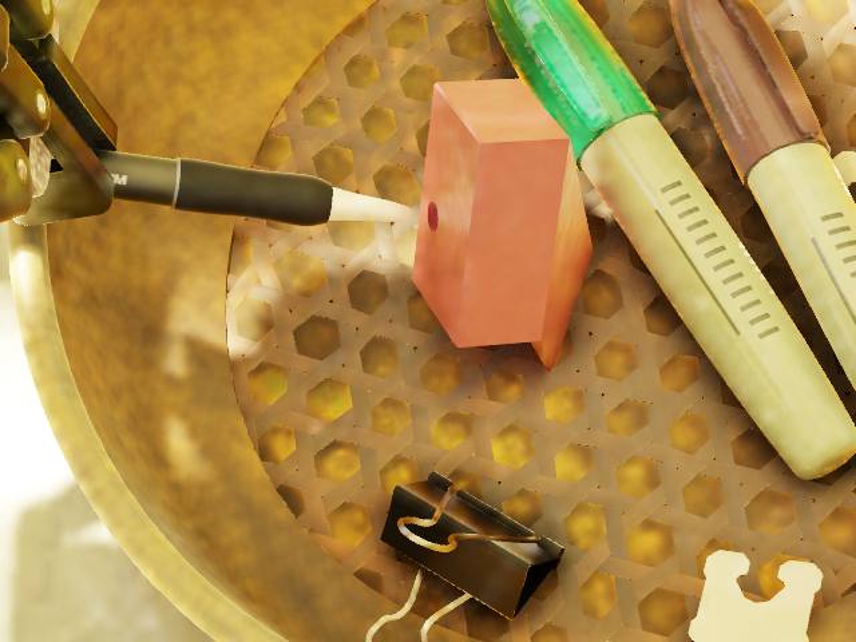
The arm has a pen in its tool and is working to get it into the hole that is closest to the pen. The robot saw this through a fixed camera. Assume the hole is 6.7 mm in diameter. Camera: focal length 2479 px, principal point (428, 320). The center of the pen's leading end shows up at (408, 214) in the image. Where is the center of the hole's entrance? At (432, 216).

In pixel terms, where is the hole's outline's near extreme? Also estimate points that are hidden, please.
(438, 216)
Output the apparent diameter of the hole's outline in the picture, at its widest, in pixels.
32
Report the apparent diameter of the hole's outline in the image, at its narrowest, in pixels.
11
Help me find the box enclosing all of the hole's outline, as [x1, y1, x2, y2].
[427, 200, 438, 232]
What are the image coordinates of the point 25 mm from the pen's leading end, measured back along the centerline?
(292, 198)
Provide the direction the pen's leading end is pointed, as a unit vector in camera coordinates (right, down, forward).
[0.97, 0.12, 0.22]
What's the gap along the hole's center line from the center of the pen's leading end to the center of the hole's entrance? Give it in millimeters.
4.6 mm
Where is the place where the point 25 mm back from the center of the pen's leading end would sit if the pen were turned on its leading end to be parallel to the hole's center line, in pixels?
(295, 221)
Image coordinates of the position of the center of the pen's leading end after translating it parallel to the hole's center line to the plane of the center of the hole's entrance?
(429, 212)
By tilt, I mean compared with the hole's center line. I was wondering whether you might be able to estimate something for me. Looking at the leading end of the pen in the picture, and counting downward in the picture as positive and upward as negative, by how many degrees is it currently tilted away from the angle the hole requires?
+11°
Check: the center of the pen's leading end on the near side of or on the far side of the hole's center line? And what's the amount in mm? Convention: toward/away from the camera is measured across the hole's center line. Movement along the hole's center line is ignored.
2.0 mm to the far side
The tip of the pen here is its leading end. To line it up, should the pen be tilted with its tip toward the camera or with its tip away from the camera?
Tilt it 6° with its tip away from the camera.
